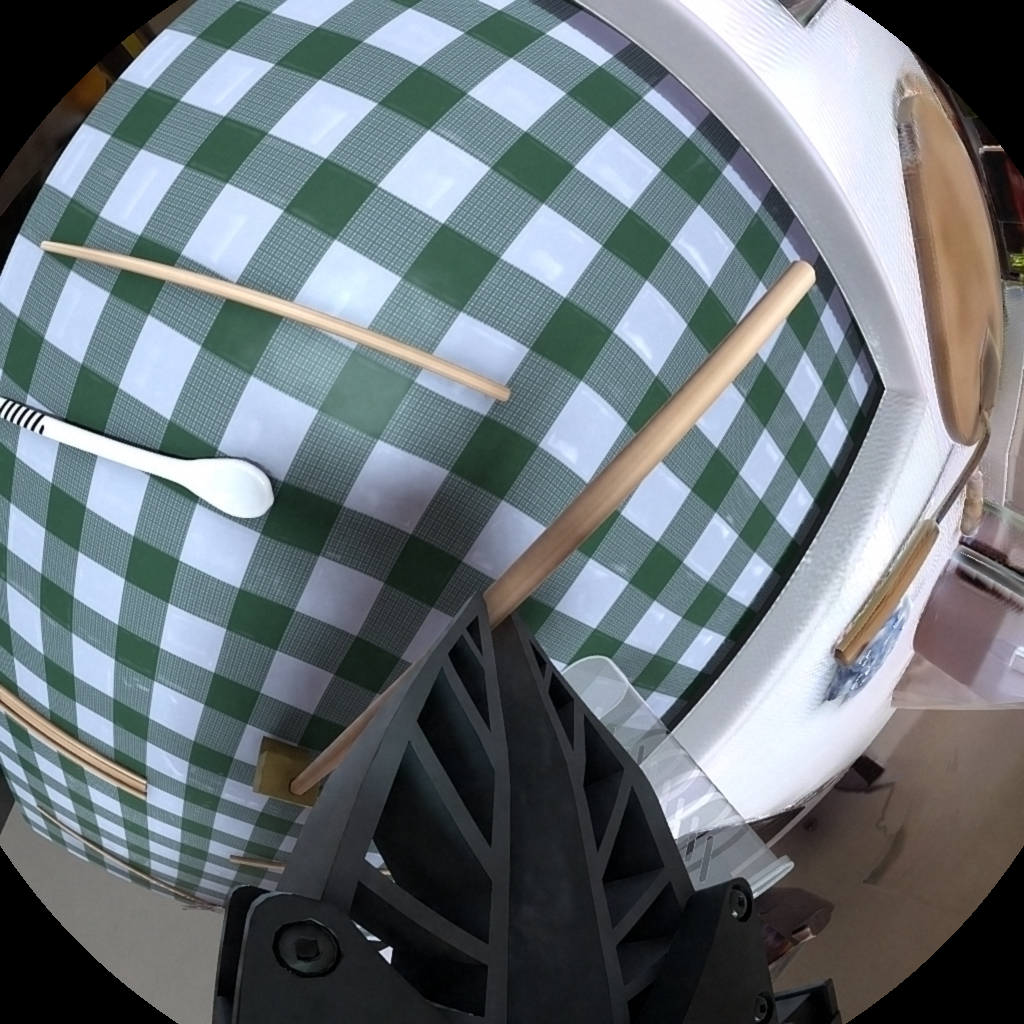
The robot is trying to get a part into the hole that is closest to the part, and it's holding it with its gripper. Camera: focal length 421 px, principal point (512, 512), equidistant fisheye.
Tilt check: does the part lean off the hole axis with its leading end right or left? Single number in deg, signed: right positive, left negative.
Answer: -1
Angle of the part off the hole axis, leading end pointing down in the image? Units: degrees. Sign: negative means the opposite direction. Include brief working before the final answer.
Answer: Leading end at (296, 788)
50 mm back along its center line: (322, 765)
If it were straight, that would be at (318, 788)
The difference has a component of 23.6 px up in the image
At about 2.49 px/mm, that's 23.6 / 2.49 = 9.5 mm
Its tail end leans asin(9.5 / 50) = 11° that way, so its leading end points down in the image
Final answer: 11
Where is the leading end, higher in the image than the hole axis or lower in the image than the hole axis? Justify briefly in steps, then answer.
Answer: Leading end at (296, 788), hole at (297, 787)
Gap along the axis ≈ 3.4 mm
Pushed straight in, it lands at (295, 788)
Its miss has a component of 2.4 px down in the image
Scale that way ≈ 1.93 px/mm
Offset = 2.4 / 1.93 = 1.2 mm
Final answer: Lower
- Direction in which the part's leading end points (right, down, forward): [-0.59, 0.68, 0.43]
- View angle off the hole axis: 10 degrees
